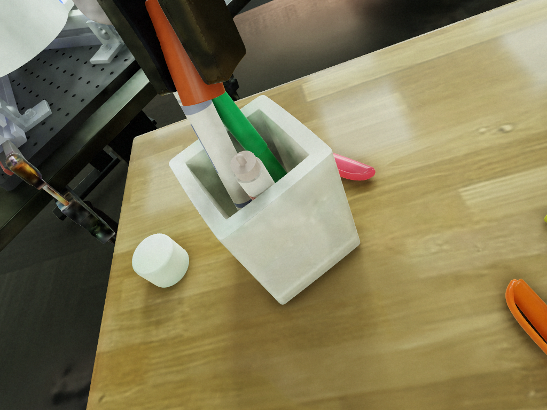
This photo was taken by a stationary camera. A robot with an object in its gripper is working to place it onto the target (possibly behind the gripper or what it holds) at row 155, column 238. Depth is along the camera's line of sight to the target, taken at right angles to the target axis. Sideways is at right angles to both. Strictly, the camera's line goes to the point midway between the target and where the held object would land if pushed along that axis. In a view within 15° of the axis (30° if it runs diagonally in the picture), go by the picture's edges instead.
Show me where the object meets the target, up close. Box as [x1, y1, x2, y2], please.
[140, 40, 290, 190]
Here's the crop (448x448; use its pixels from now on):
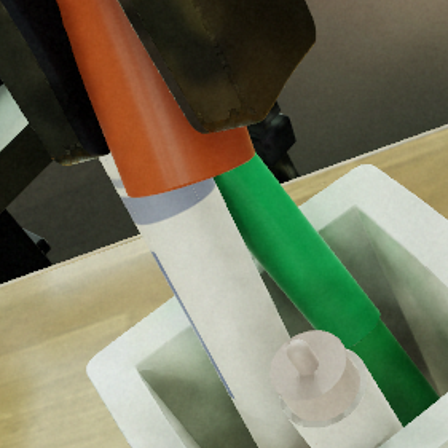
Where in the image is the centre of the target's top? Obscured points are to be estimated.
(294, 344)
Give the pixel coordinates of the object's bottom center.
(192, 175)
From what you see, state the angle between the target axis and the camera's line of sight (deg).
48 degrees
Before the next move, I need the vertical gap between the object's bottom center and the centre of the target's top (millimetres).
31.6 mm
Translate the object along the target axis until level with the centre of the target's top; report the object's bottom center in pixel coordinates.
(296, 345)
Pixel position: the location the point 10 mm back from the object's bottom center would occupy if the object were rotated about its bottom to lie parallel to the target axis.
(149, 107)
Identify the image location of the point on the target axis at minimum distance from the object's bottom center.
(189, 175)
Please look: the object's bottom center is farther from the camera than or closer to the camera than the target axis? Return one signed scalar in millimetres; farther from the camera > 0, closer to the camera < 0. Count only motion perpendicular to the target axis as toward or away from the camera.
-0.4
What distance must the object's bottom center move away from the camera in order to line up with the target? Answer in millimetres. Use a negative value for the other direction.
0.4
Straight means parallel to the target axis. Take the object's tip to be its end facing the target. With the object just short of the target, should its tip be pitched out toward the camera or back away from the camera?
Back away from the camera
